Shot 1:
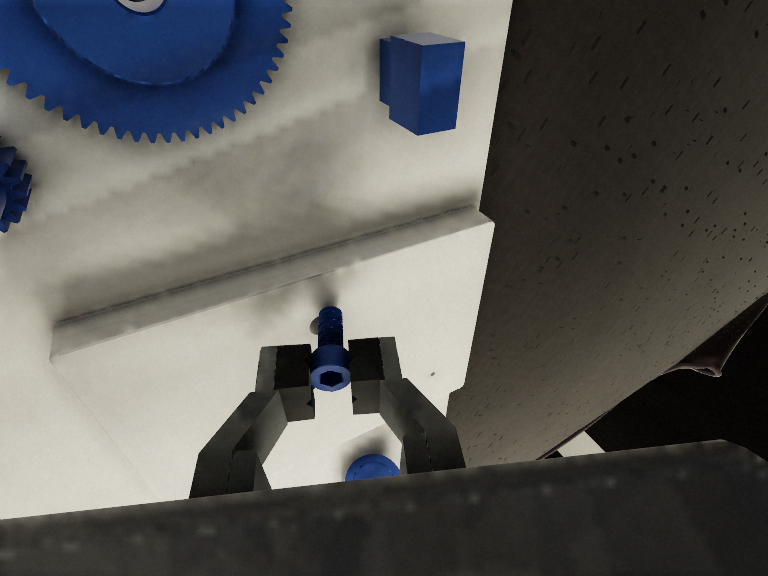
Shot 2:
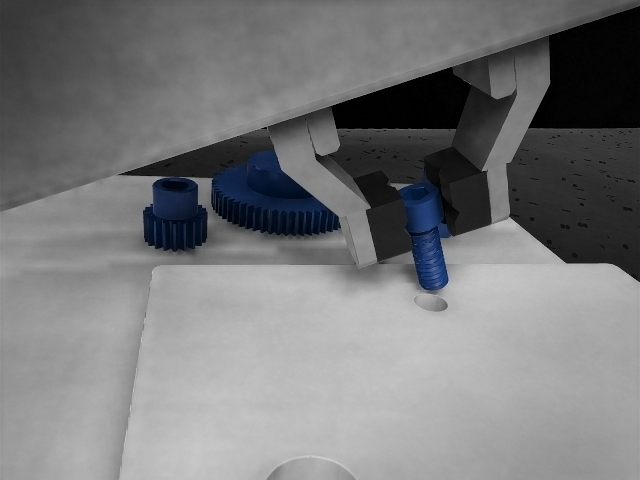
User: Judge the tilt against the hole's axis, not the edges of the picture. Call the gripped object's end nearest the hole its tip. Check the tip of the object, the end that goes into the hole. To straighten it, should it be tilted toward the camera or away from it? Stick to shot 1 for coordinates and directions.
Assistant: Toward the camera
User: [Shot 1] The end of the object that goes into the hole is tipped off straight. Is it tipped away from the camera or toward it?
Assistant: away
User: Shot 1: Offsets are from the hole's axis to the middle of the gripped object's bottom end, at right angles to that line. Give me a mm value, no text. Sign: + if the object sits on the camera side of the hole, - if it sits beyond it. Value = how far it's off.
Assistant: 5.2
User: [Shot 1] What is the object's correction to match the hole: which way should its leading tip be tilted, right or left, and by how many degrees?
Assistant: Left, 21 degrees
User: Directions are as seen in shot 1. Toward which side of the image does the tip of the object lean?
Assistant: Right
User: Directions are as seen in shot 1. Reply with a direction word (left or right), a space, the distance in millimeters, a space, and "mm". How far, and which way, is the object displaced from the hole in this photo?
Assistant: right 4.6 mm
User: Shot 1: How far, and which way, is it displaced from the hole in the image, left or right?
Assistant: 4.6 mm right
